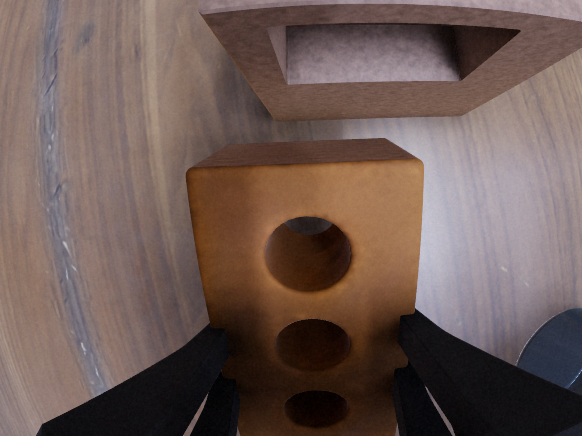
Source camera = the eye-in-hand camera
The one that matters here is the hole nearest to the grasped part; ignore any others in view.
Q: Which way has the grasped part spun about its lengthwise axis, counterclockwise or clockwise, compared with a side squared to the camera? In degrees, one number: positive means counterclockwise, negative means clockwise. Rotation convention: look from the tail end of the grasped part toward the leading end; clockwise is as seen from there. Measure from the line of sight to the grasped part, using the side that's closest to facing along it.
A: 1.5
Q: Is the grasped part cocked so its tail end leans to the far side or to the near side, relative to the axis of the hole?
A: Far side
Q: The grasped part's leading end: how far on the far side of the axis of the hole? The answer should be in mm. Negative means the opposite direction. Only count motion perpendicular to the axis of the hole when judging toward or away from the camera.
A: 8
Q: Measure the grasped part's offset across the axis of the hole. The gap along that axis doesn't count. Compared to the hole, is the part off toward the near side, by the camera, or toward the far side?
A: Toward the far side, 8 mm.
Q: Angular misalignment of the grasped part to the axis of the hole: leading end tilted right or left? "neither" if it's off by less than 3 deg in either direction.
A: neither
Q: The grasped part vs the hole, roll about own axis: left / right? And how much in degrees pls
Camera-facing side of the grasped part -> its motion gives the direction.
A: Right, 1.4 deg
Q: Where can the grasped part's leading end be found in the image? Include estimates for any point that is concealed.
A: (304, 150)
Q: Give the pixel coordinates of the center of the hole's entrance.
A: (388, 58)
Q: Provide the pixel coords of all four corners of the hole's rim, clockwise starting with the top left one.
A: (266, 27), (522, 29), (460, 81), (286, 84)
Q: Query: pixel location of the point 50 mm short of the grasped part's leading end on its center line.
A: (312, 307)
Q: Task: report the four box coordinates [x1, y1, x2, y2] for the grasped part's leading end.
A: [183, 137, 425, 168]
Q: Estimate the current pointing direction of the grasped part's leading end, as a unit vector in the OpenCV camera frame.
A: [-0.04, -0.99, -0.15]
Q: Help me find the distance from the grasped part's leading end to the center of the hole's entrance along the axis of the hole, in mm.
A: 22 mm
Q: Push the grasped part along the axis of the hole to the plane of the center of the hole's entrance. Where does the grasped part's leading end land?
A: (302, 72)
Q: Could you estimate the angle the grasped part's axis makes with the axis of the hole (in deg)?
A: 15.6 deg
